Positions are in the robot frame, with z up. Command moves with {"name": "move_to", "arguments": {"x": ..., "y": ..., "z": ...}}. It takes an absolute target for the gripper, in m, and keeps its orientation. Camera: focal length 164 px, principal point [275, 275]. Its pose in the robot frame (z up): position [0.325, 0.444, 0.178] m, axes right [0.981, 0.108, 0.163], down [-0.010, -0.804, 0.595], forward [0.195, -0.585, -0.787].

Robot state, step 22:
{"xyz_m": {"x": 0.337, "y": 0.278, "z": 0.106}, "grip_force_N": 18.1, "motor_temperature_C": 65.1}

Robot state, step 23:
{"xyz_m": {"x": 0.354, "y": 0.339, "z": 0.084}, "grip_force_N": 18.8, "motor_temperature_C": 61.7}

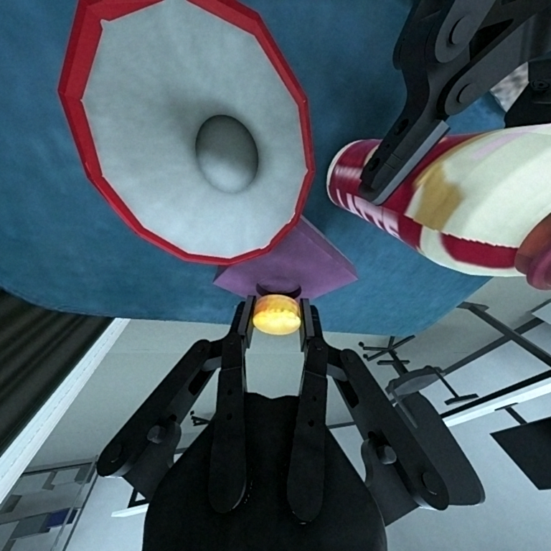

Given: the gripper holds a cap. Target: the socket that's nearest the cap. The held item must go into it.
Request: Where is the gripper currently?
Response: {"x": 0.354, "y": 0.339, "z": 0.084}
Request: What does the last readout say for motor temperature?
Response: 61.7 C
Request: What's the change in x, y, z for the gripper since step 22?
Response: {"x": 0.017, "y": 0.061, "z": -0.022}
